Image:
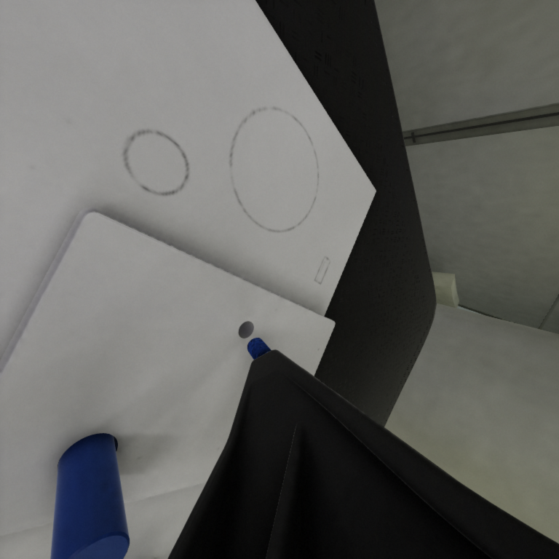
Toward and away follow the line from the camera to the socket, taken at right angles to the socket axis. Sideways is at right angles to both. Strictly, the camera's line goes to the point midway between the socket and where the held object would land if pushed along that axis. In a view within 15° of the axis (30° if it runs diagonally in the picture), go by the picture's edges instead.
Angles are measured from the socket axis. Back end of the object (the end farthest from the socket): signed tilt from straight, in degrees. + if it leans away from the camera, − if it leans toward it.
-16°

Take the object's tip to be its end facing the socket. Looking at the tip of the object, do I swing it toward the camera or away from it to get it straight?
Toward

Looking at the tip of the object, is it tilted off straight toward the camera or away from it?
Away

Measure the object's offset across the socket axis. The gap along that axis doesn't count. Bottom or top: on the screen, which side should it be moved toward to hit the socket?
top

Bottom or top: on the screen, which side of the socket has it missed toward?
bottom
